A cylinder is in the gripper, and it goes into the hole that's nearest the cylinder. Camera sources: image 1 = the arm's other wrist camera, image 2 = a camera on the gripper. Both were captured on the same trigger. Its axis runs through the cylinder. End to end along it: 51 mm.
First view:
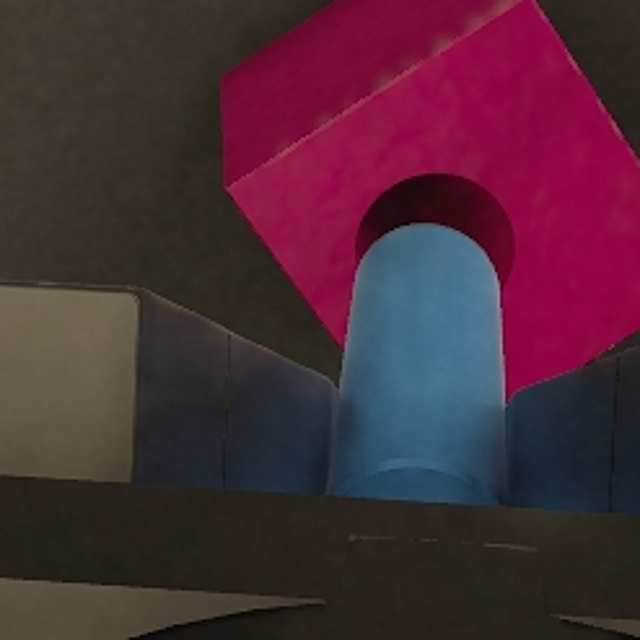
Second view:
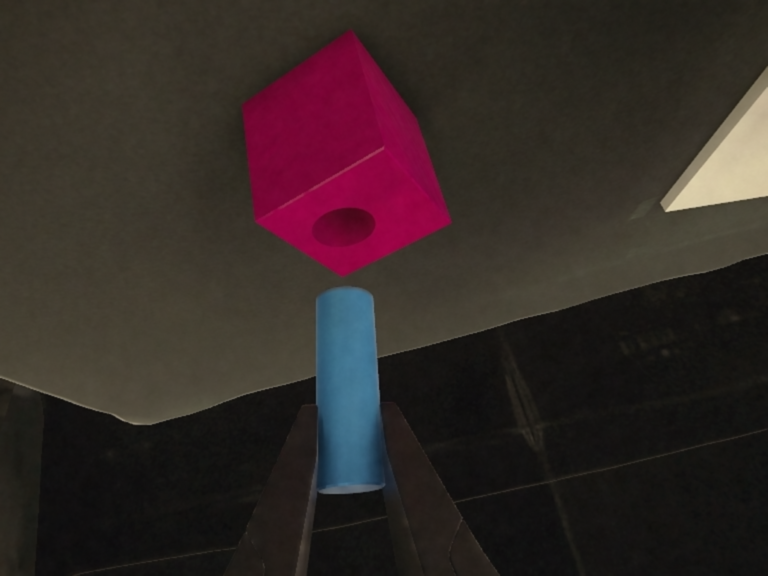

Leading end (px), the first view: (427, 289)
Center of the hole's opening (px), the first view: (435, 250)
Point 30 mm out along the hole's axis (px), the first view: (469, 350)
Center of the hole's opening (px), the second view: (344, 228)
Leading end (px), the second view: (344, 297)
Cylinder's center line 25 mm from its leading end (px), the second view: (348, 383)
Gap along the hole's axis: 28.9 mm
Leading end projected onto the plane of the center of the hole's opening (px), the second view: (328, 216)
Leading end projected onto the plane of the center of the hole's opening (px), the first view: (399, 198)
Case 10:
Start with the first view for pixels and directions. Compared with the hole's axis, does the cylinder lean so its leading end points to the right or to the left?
Right
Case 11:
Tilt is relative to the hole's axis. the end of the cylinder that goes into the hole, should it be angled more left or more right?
left
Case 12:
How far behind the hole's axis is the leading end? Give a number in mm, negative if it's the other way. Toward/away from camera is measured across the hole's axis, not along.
-8.2
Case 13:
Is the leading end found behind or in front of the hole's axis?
In front
